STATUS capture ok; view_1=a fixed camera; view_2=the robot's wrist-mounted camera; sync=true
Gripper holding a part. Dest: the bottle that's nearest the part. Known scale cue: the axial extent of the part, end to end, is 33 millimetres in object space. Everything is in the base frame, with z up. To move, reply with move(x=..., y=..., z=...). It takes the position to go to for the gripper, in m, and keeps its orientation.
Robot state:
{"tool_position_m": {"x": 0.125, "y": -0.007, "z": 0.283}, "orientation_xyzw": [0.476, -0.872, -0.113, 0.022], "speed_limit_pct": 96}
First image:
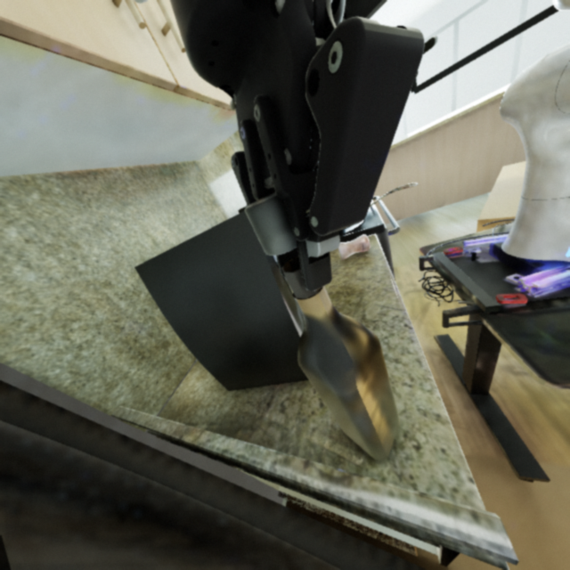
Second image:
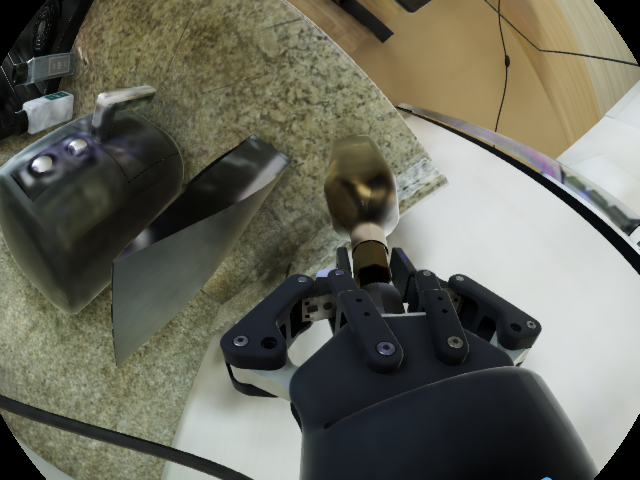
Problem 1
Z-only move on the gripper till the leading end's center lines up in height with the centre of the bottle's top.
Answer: move(x=0.125, y=-0.007, z=0.266)
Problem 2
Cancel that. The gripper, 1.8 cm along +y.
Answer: move(x=0.125, y=0.011, z=0.283)
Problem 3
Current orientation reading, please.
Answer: [0.476, -0.872, -0.113, 0.022]
